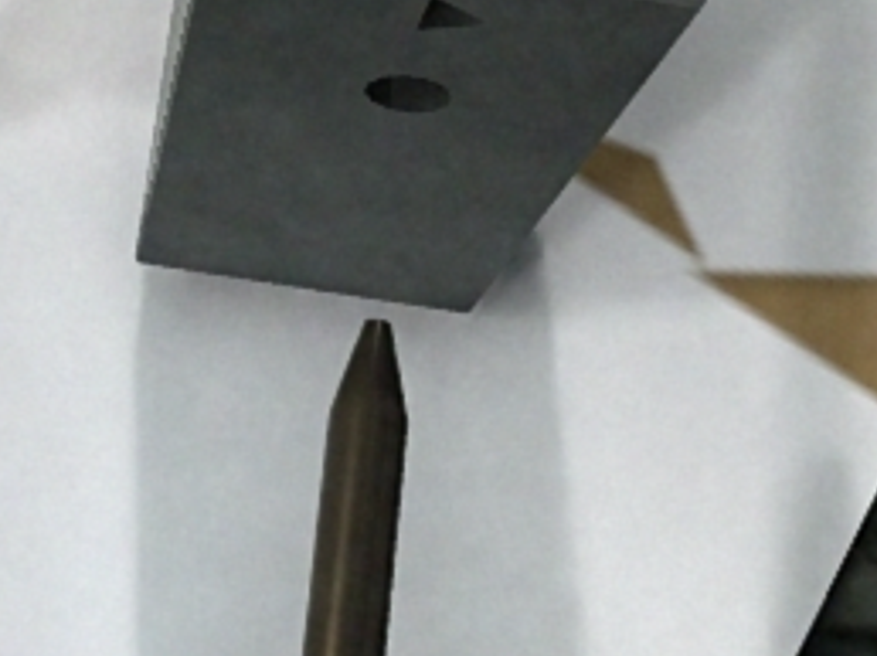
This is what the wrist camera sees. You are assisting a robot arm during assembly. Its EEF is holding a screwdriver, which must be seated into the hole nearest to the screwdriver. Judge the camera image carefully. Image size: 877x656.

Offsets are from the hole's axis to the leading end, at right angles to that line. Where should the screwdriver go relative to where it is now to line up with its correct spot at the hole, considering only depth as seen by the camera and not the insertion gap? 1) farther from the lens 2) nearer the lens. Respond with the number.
1
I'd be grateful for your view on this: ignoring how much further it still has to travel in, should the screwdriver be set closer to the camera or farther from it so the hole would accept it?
farther
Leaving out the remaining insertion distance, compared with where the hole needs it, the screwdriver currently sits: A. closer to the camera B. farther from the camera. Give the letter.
A
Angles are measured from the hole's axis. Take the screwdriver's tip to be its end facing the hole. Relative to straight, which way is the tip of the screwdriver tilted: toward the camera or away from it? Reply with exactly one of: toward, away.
toward
